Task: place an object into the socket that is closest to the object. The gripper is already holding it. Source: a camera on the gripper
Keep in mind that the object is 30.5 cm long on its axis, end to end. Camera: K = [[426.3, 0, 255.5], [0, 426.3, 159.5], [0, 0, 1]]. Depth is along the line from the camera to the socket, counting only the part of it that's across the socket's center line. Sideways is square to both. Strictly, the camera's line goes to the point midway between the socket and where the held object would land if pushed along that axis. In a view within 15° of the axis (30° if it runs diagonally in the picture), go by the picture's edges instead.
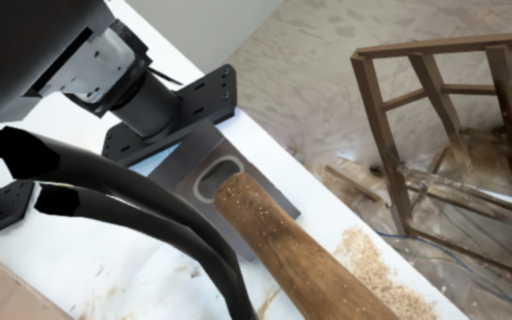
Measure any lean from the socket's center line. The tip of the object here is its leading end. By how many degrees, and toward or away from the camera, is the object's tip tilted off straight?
7.8 degrees, away from the camera.

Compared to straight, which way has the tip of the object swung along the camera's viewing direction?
Away from the camera

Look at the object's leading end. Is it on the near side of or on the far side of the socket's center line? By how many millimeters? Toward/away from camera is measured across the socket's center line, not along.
near side, 2 mm

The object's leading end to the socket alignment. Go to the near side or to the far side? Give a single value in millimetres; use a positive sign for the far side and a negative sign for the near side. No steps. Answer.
2
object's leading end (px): [231, 190]
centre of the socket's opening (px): [219, 179]
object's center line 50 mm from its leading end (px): [267, 230]
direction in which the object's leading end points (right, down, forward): [-0.45, -0.38, 0.81]
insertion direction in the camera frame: [-0.47, -0.49, 0.73]
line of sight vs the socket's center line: 41.7 deg
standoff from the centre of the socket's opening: 17 mm
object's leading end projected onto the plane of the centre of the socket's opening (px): [219, 176]
